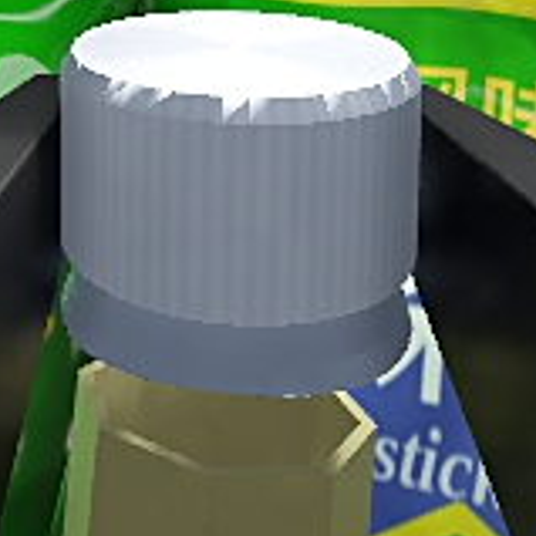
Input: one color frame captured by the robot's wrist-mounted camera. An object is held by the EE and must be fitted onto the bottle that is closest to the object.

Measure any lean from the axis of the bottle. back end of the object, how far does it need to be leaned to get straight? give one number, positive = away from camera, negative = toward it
+9.3°
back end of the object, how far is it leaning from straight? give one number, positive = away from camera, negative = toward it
-9.3°
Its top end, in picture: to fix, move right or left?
right
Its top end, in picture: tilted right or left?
left
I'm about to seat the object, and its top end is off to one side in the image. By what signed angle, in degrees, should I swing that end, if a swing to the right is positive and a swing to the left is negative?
3.9°
